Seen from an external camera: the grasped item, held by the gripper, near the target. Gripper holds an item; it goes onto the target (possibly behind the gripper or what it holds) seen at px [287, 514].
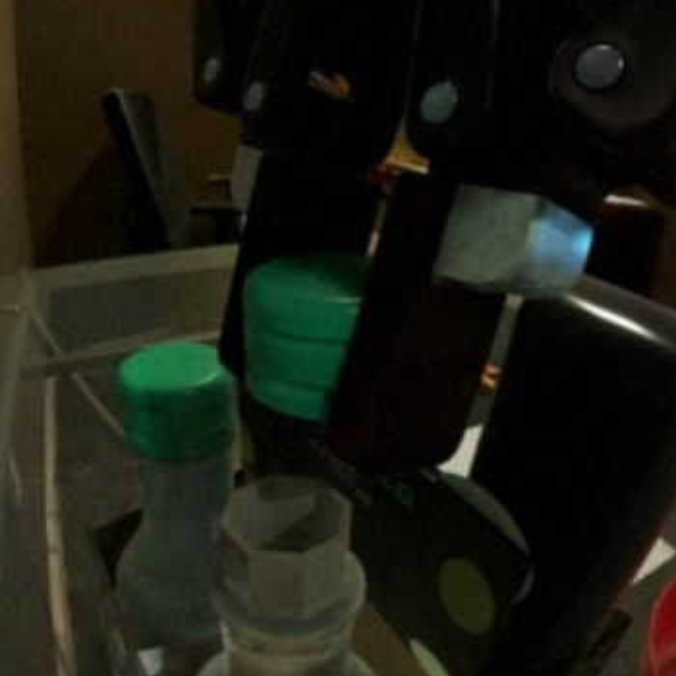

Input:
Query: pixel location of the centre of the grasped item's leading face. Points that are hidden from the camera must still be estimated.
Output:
(330, 378)

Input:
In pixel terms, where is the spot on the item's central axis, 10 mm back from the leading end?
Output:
(331, 317)

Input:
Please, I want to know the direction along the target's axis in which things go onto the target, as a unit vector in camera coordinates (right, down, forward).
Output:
[0.01, 0.88, 0.47]

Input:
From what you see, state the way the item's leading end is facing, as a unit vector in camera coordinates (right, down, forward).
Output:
[0.02, 0.88, 0.47]

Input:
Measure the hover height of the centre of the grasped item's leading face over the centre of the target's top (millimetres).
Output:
16.6

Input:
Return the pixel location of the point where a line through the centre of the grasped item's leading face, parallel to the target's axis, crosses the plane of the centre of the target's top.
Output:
(326, 466)

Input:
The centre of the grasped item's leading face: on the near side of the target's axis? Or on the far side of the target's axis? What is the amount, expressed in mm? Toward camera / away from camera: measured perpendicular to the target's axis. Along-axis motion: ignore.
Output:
12.4 mm to the far side

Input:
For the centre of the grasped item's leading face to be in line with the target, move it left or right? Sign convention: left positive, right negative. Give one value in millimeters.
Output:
6.0
